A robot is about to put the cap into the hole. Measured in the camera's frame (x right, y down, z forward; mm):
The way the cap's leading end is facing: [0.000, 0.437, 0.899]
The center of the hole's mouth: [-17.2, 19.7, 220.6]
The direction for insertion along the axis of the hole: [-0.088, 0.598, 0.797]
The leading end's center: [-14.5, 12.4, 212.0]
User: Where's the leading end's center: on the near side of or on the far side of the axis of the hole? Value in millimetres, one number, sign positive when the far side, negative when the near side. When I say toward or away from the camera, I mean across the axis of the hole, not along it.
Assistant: 1

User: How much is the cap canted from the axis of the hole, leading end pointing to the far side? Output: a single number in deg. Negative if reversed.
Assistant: 11

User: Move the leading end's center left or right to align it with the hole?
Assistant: Left

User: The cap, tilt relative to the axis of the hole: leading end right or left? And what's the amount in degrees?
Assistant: Right, 5°
